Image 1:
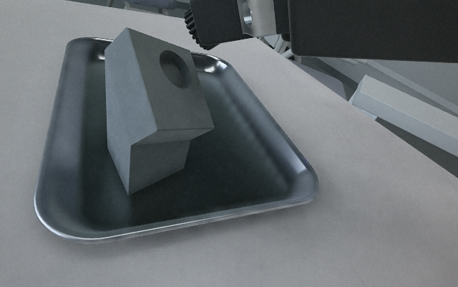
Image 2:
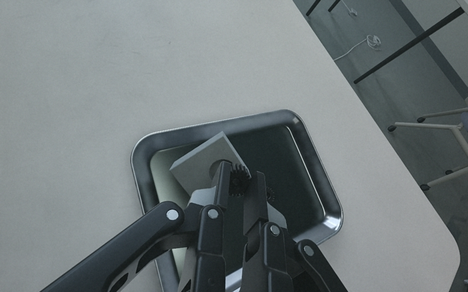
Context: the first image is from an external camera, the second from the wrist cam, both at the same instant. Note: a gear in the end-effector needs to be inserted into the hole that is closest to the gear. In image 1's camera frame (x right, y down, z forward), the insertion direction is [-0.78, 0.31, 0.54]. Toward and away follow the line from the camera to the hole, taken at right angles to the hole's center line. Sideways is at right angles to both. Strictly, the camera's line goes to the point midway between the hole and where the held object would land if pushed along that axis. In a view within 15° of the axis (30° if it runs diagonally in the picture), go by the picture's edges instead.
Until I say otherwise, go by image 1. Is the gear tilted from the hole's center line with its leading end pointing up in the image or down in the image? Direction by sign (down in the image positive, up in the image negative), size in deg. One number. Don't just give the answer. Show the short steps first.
Leading end at (198, 31)
10 mm back along its center line: (213, 20)
If it were straight, that would be at (212, 20)
The difference has a component of 0.6 px down in the image
At about 2.17 px/mm, that's 0.6 / 2.17 = 0.3 mm
Its tail end leans asin(0.3 / 10) = 2° that way, so its leading end points up in the image
So: -2
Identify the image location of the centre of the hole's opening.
(176, 69)
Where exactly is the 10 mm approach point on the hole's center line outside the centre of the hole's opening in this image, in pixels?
(188, 60)
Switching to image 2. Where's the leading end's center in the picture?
(234, 176)
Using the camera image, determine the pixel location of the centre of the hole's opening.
(222, 172)
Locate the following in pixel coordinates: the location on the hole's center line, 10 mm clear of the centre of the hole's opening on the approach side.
(223, 177)
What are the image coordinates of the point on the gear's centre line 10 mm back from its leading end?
(236, 182)
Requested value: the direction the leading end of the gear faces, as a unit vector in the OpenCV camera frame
[-0.08, -0.30, 0.95]
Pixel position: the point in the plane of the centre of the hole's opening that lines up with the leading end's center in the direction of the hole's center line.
(232, 165)
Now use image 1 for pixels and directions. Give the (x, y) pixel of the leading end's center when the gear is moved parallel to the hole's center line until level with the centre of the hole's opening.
(171, 53)
